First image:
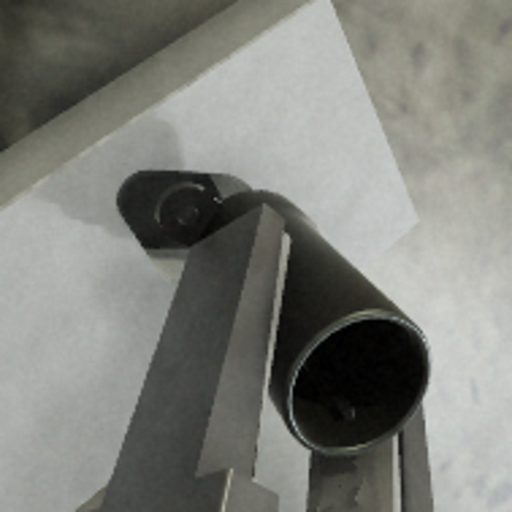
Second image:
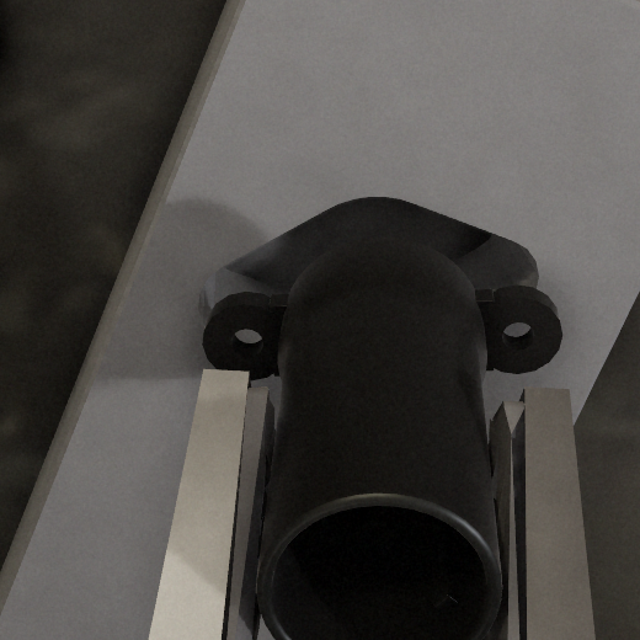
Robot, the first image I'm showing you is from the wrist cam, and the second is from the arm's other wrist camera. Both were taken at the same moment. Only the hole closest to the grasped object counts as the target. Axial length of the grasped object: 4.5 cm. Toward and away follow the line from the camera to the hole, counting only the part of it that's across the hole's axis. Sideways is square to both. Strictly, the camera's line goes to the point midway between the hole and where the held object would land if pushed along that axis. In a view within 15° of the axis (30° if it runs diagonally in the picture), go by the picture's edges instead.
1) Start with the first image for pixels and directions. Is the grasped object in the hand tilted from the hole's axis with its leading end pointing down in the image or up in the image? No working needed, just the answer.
Up

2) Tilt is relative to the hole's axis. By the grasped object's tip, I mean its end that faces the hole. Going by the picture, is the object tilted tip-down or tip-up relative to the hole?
tip-up

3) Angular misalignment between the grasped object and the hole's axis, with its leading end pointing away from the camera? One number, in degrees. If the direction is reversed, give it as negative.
6

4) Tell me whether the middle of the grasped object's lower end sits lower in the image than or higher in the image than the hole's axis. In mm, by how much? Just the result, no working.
Higher, 2 mm
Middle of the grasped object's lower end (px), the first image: (251, 249)
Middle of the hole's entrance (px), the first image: (209, 232)
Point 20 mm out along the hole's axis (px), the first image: (255, 266)
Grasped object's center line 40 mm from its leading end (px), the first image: (344, 366)
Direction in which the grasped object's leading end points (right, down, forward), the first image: [-0.31, -0.28, 0.91]
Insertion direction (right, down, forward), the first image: [-0.48, -0.23, 0.85]
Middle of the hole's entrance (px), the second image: (371, 291)
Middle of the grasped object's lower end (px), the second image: (383, 326)
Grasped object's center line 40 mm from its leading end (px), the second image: (380, 557)
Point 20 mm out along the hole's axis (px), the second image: (388, 355)
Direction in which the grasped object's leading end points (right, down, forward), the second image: [-0.02, -0.41, 0.91]
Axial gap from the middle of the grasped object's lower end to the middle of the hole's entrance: 16 mm
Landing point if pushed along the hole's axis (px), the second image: (369, 277)
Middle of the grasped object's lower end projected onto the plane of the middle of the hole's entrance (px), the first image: (213, 223)

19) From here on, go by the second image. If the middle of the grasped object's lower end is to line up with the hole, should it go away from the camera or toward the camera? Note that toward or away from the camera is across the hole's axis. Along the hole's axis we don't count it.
Away

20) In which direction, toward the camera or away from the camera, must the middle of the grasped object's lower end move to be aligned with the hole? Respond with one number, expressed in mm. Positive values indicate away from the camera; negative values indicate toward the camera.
2

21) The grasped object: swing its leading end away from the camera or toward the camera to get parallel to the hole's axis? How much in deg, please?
Away, 6°
